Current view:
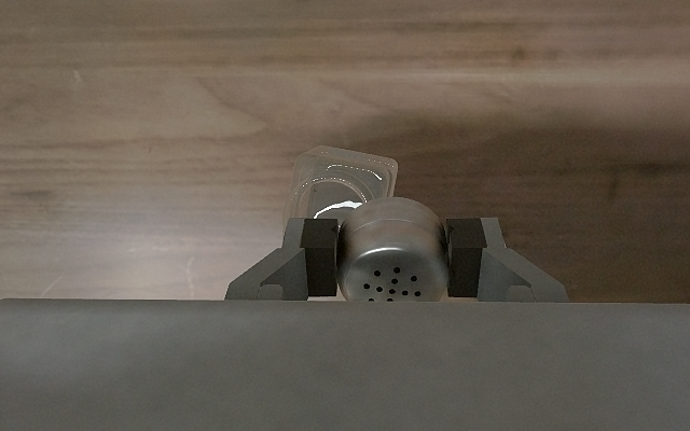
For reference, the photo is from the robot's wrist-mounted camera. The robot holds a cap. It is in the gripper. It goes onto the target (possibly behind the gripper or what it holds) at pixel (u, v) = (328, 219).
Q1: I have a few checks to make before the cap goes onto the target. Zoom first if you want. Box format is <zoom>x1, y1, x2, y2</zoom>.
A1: <zoom>200, 70, 540, 410</zoom>
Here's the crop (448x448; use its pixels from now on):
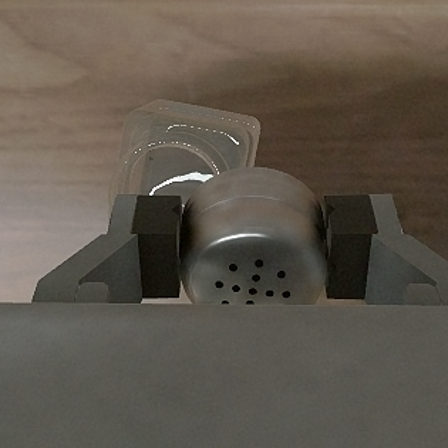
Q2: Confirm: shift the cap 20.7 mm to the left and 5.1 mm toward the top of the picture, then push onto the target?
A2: No. Swing the cap's rear end 26.6° toward the top of the picture, pivoting on its leading end. Then make that move, and push it straight on.
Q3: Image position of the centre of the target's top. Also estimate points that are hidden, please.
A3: x=168, y=196
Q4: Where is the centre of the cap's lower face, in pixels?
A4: x=252, y=227
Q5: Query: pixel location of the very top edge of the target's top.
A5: x=168, y=135
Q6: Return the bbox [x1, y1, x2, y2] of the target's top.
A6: [108, 135, 229, 256]
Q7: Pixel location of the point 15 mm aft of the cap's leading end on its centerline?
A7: x=252, y=268
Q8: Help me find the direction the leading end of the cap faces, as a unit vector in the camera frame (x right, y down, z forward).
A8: [0.06, -0.55, 0.83]
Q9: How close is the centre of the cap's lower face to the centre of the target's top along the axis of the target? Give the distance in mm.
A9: Can't tell exactly from nearly end-on: roughly 0 to 16 mm. A side view would help.
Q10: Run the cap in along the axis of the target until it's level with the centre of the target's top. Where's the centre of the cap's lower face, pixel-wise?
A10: x=252, y=218
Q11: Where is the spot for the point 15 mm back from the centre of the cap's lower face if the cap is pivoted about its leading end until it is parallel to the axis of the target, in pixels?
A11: x=251, y=239
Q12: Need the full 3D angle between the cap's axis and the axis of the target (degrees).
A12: 26.6
